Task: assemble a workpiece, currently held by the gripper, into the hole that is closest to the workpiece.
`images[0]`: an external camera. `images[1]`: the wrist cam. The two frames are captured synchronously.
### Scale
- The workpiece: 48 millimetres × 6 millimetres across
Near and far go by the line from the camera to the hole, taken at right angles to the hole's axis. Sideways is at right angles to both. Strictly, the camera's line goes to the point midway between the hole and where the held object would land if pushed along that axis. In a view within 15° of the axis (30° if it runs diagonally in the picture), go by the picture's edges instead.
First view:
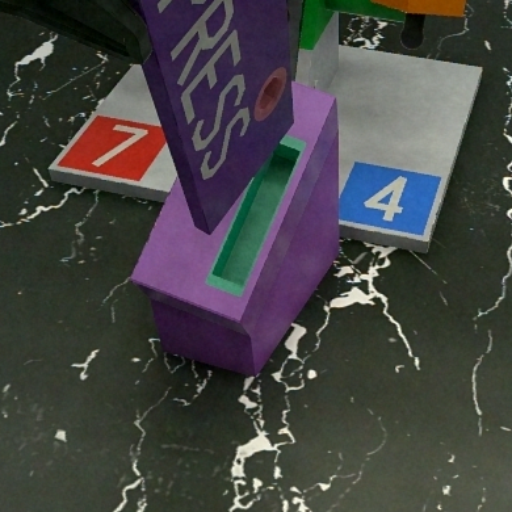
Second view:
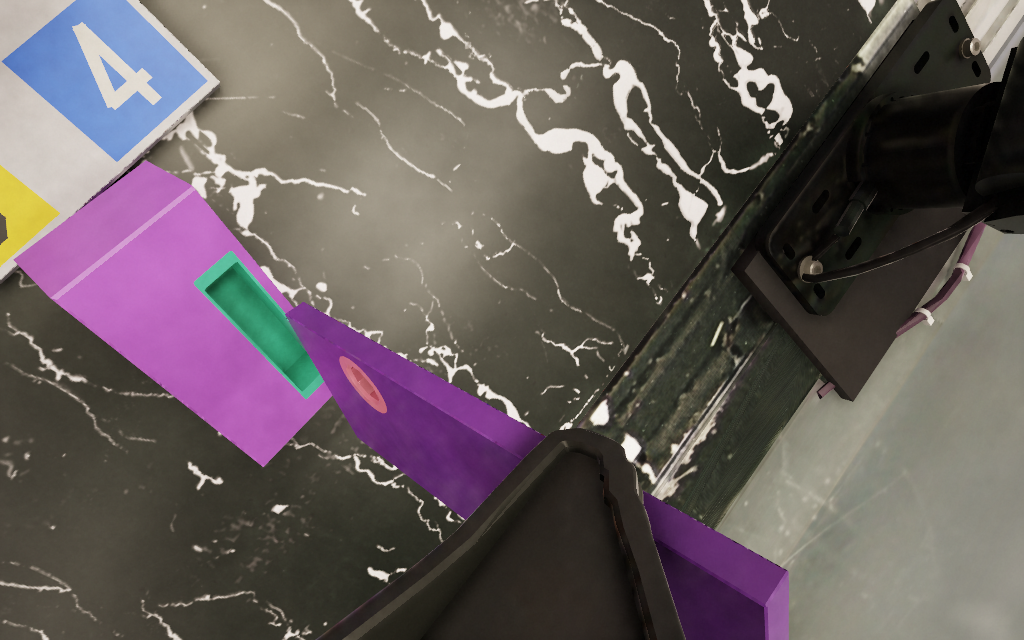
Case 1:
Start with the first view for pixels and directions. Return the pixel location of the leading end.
(245, 173)
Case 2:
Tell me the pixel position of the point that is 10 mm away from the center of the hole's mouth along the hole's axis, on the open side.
(253, 202)
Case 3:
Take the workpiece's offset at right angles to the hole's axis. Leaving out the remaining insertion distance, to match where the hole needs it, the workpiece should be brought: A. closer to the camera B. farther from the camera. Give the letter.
A
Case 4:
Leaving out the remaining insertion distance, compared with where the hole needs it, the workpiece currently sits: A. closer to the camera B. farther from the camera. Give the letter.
B
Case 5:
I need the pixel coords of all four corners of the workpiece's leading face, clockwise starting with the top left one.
(279, 114), (294, 122), (210, 236), (194, 226)
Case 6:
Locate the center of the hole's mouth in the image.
(256, 211)
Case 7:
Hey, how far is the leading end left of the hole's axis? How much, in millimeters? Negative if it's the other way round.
-1.2
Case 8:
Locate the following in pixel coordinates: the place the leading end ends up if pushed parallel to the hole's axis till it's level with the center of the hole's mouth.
(258, 207)
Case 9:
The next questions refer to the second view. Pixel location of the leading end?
(332, 374)
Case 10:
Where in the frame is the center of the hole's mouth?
(272, 332)
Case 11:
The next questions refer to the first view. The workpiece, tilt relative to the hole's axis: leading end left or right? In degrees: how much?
Left, 5°
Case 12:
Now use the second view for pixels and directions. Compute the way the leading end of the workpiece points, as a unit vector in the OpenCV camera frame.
[-0.69, -0.28, 0.67]
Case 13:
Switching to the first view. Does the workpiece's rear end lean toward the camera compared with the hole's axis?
No
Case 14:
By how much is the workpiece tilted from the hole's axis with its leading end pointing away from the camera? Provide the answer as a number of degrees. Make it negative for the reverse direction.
-7
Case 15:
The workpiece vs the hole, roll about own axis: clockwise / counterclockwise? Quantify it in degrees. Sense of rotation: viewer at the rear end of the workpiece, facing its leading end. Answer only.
Clockwise, 10°
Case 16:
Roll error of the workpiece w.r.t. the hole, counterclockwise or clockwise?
Clockwise
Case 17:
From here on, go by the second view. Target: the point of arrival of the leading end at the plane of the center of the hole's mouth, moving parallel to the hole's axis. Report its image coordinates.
(269, 329)
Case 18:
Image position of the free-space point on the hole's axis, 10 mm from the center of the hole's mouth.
(290, 344)
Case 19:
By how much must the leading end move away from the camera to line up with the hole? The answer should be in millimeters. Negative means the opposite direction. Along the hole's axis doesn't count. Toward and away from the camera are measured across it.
1.8
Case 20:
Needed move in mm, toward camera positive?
-1.8 mm
